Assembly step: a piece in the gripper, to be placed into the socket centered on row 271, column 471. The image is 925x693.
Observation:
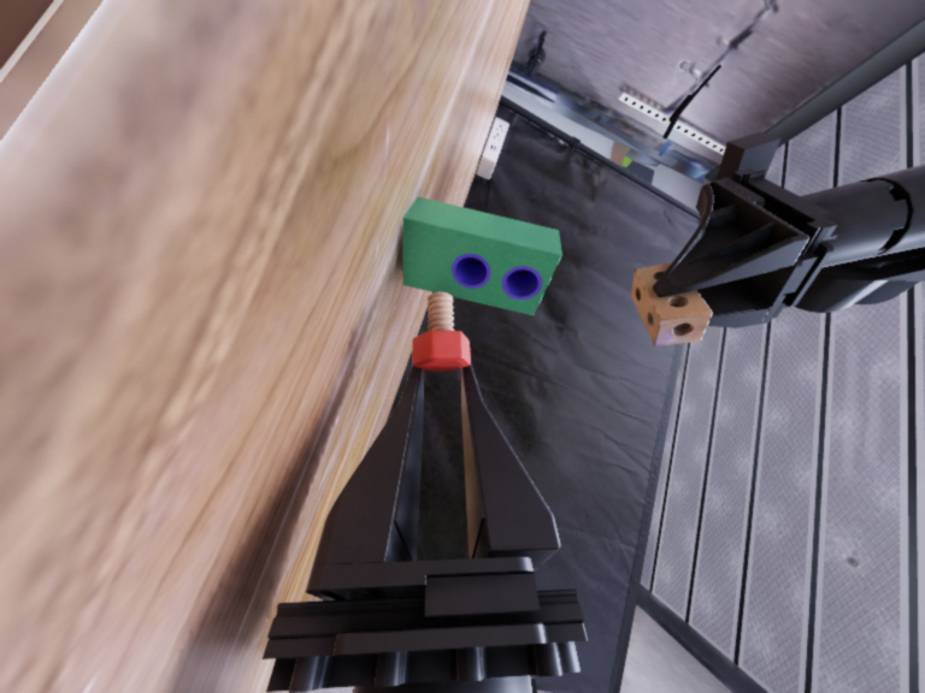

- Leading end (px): [440, 296]
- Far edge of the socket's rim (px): [466, 284]
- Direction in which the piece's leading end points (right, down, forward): [-0.05, -0.95, 0.31]
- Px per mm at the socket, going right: 1.9
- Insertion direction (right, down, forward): [0.16, -0.72, 0.67]
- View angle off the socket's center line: 33 deg
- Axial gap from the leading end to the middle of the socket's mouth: 22.2 mm
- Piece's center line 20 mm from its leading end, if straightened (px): [430, 324]
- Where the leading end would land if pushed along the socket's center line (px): [449, 271]

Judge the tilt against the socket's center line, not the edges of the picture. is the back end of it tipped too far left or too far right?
right

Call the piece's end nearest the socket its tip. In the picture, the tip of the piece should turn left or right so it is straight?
right

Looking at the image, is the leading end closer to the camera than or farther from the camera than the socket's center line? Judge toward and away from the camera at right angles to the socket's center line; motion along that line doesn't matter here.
Farther

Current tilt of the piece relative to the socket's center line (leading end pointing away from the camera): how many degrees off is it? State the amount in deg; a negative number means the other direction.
-22

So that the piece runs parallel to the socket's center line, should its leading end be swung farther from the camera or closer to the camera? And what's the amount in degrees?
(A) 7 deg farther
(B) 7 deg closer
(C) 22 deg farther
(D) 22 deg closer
C
